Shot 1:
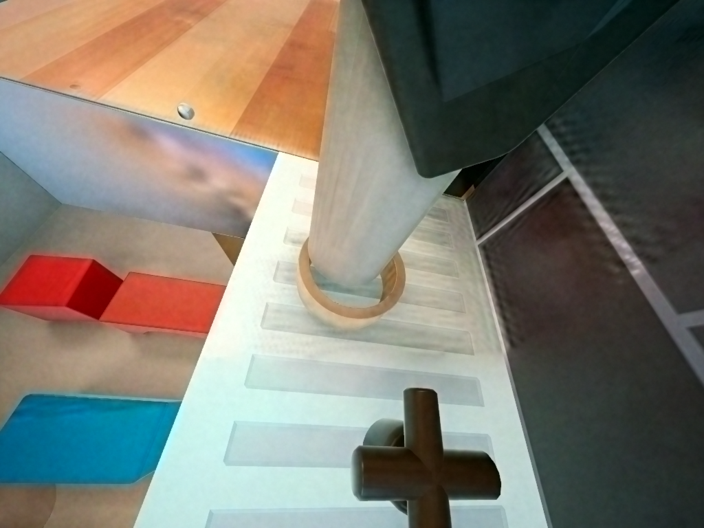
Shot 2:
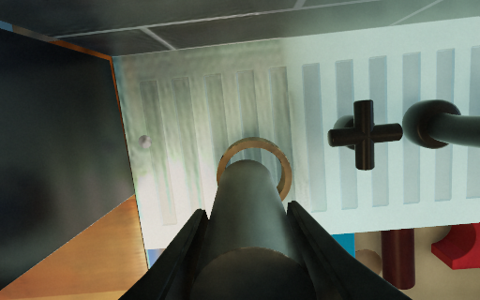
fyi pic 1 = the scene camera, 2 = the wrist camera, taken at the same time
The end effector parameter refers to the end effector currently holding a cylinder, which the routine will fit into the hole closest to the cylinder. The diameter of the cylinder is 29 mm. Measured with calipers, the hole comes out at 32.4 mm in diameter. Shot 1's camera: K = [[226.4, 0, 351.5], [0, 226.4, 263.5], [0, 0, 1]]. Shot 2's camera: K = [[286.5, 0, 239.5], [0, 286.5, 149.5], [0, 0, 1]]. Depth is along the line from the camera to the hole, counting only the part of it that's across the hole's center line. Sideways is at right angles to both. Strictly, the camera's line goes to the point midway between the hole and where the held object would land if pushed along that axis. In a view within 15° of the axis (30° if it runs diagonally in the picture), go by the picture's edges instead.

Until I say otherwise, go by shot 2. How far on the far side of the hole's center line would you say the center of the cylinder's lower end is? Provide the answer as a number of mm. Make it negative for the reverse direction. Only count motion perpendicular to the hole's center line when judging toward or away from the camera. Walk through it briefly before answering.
Shot 2: leading end at (246,186), hole at (254,178)
Shot 1: leading end at (347,249), hole at (355,264)
Let g be the gap along the axis, d the offset away from shot 2's camera, and s the offset to the right in shot 2
s ≈ -4.4 mm
In shot 2 it looks 3.8 mm out along the axis: 0.27 g + 0.96 d + 0.05 s = 3.8
In shot 1 it looks 3.5 mm out along the axis: 0.54 g - 0.27 d - 0.79 s = 3.5
Solving: g = 1.9 mm, d = 3.7 mm
=> +3.7

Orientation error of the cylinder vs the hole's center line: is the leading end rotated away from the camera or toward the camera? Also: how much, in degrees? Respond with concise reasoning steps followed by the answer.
Leading end at (246,186)
50 mm back along its center line: (248,228)
If it were straight, that would be at (246,227)
The difference has a component of 1.5 px away from the camera
At about 2.63 px/mm, that's 1.5 / 2.63 = 0.6 mm
Its rear end leans asin(0.6 / 50) = 1° that way, so its leading end points toward the camera
=> Toward, 1 deg
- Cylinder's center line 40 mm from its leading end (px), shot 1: (388,152)
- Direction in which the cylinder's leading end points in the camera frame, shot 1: [-0.24, 0.47, 0.85]
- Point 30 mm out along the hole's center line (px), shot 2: (256,196)
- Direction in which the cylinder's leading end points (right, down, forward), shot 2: [0.01, -0.18, 0.98]
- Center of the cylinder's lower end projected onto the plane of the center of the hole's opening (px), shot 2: (246,185)
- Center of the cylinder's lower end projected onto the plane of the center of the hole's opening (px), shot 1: (346,252)
